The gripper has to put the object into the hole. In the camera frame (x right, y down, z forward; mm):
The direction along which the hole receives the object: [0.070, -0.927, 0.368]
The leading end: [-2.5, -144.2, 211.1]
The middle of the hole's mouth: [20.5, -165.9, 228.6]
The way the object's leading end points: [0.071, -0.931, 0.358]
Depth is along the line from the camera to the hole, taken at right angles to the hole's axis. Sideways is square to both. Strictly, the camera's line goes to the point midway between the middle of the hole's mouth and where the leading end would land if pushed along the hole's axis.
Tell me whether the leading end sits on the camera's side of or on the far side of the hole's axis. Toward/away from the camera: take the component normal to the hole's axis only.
Camera's side
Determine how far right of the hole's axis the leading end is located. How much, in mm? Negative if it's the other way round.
-21.4
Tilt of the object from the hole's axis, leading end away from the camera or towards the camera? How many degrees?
1° towards
